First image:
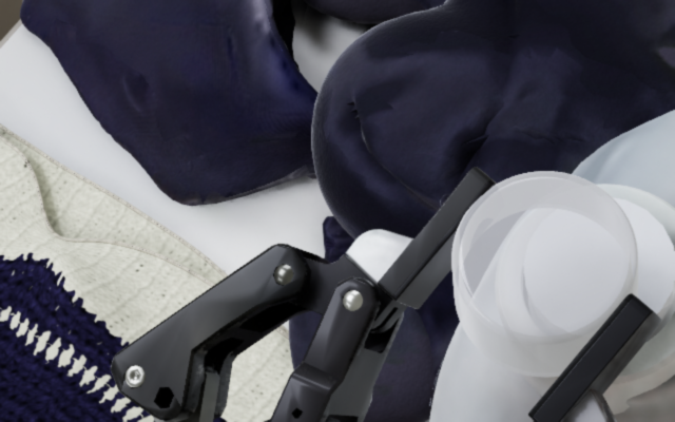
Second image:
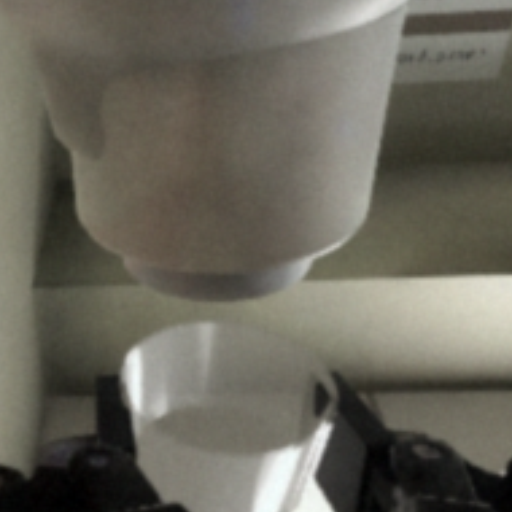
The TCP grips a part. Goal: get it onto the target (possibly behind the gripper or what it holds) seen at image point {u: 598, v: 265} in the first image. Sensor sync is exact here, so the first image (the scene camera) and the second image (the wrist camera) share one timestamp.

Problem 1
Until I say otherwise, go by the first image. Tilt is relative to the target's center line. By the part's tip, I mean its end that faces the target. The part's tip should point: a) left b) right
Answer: b
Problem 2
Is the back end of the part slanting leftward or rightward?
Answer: It slants rightward.
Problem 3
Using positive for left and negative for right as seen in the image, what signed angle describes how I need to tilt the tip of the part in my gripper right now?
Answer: -3°
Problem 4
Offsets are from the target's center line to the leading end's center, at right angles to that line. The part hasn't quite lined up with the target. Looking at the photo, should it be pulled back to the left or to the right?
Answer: It should be pulled back to the right.
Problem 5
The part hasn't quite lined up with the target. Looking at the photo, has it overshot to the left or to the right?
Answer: It has overshot to the left.
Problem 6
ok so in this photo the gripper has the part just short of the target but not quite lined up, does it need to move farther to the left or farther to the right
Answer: farther to the right
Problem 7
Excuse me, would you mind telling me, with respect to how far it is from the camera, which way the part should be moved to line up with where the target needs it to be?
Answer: Farther from the camera
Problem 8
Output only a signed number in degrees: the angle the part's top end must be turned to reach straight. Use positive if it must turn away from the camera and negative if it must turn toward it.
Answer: 2
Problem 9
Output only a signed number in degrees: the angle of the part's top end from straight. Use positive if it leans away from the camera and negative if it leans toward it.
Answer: -2
